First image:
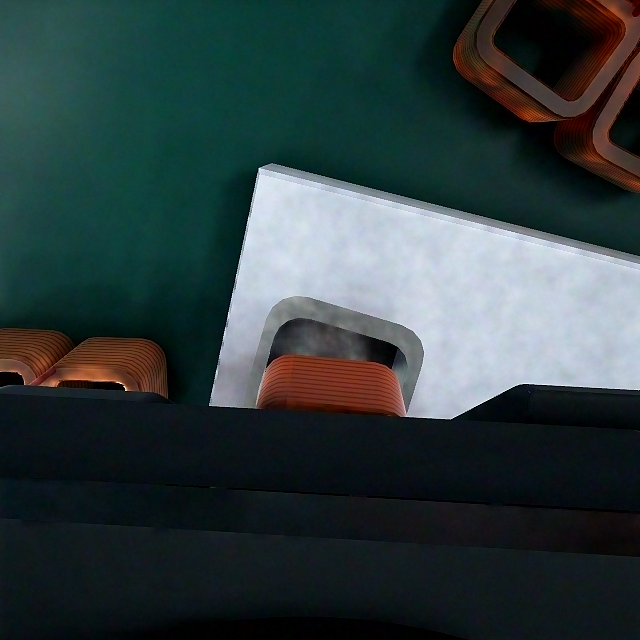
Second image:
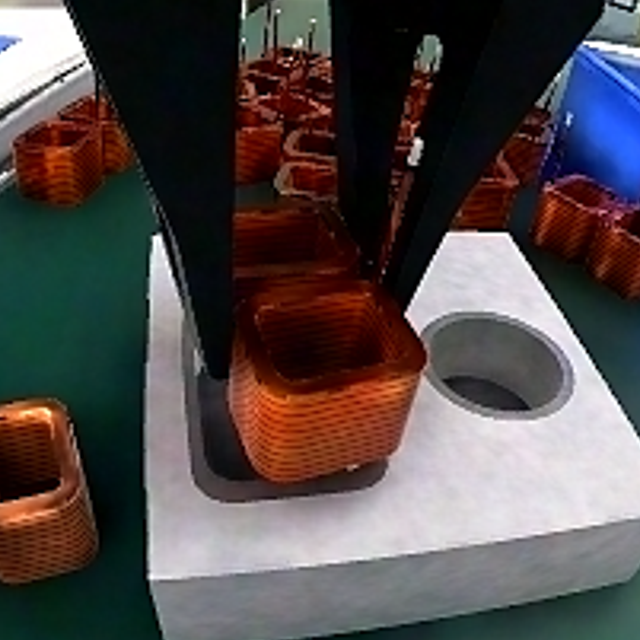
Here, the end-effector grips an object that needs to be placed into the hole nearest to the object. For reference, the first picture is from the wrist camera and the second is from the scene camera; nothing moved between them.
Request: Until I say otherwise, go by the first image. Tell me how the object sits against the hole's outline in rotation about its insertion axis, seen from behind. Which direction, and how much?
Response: Counterclockwise, 11 degrees

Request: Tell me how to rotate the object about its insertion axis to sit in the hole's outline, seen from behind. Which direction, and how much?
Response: Clockwise, 11 degrees

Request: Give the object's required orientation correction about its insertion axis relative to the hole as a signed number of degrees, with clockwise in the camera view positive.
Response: 11°

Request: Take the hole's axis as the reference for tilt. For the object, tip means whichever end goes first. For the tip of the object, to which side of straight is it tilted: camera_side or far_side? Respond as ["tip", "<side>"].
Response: ["tip", "camera_side"]

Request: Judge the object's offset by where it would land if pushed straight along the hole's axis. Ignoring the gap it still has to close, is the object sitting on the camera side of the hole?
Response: No

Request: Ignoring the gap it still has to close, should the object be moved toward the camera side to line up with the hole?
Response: Yes

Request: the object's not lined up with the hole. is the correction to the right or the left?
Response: to the left

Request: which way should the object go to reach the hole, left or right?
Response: left
